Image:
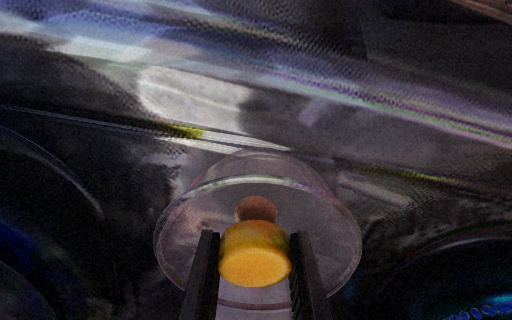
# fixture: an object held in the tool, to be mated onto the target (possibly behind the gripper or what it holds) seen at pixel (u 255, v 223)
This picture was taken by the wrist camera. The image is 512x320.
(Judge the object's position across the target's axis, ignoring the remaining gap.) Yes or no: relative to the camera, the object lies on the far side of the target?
No
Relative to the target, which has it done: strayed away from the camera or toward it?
toward
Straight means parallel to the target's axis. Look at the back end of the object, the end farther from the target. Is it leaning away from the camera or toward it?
Away
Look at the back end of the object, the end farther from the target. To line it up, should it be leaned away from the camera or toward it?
Toward it
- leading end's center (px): (255, 241)
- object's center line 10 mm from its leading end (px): (254, 260)
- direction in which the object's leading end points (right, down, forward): [0.02, -0.58, 0.82]
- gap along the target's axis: 17.0 mm
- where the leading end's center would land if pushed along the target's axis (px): (255, 214)
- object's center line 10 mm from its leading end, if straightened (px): (254, 260)
